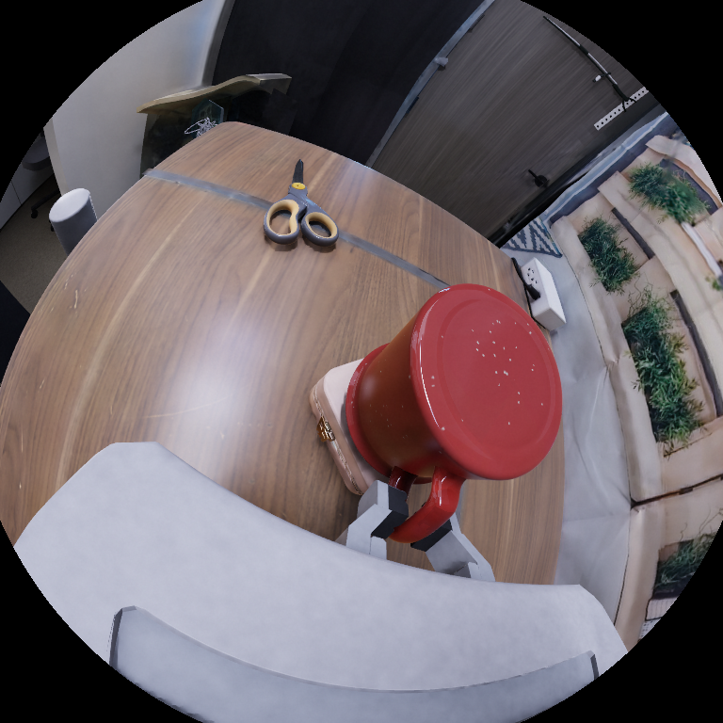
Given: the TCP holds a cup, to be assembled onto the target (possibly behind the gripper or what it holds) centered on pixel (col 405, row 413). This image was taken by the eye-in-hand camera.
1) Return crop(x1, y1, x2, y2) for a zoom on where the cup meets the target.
crop(240, 250, 590, 600)
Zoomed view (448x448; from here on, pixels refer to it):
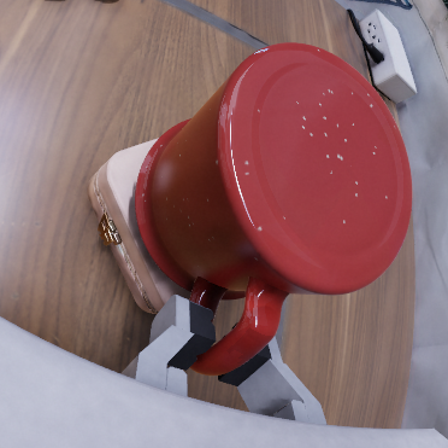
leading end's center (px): x=227, y=204
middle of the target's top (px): x=211, y=208
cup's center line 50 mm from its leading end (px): x=286, y=180
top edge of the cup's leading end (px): x=196, y=118
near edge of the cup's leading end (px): x=138, y=233
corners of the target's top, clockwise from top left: x=112, y=162, x=230, y=120, x=287, y=242, x=183, y=316
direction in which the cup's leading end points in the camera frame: [-0.26, 0.33, 0.91]
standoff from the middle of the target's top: 26.8 mm
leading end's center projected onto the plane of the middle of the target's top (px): x=199, y=214
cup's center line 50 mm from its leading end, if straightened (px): x=301, y=177
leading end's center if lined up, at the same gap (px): x=240, y=198

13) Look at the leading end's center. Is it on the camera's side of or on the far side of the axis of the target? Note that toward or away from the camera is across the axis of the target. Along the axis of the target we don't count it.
camera's side

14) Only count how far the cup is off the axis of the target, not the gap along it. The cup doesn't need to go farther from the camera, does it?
Yes, it does.

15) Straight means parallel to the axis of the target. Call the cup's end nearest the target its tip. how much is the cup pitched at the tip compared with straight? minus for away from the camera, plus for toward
-10°

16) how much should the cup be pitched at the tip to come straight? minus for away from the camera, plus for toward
+10°
